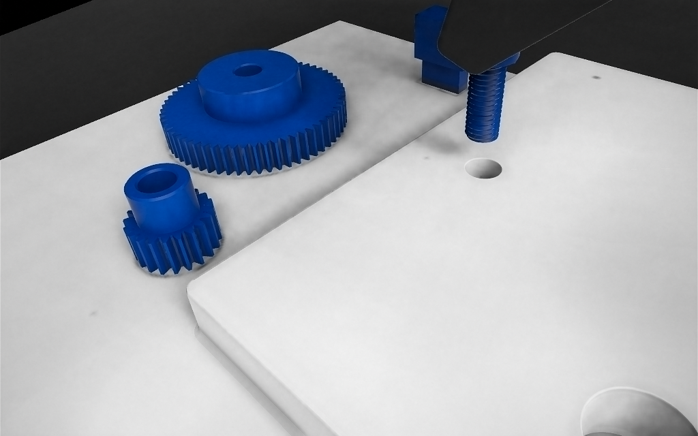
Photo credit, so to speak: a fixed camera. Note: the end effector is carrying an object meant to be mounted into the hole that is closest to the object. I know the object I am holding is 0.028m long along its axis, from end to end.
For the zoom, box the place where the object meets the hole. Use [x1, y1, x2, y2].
[390, 50, 560, 220]
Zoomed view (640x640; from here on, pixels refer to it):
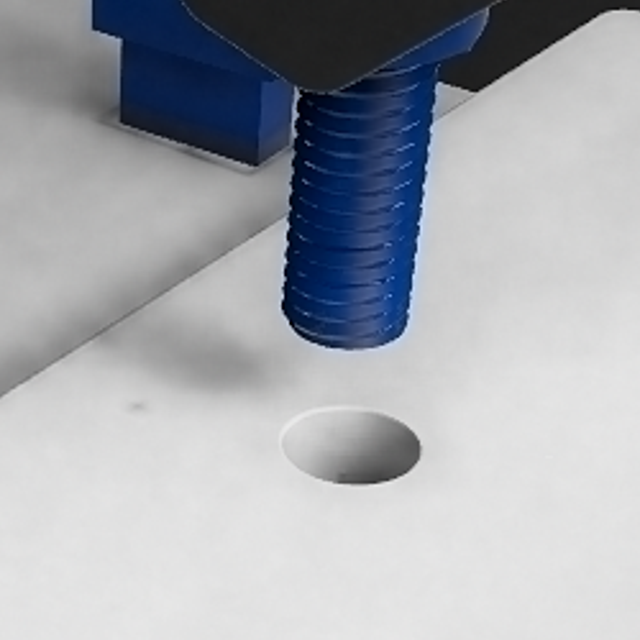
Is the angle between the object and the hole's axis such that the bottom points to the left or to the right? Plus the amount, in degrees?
Right, 1°
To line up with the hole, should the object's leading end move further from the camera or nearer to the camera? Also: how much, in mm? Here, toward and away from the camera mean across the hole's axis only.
Nearer, 2.1 mm
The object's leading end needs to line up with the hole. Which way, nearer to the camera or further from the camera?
Nearer
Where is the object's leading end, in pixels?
(344, 316)
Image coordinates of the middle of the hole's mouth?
(350, 443)
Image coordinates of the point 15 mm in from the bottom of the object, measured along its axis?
(365, 106)
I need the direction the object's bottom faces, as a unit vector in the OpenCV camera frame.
[0.08, 0.75, 0.65]
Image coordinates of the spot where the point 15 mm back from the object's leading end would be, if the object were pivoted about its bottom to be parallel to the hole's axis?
(368, 104)
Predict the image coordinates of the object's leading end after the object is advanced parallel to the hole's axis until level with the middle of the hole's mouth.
(332, 424)
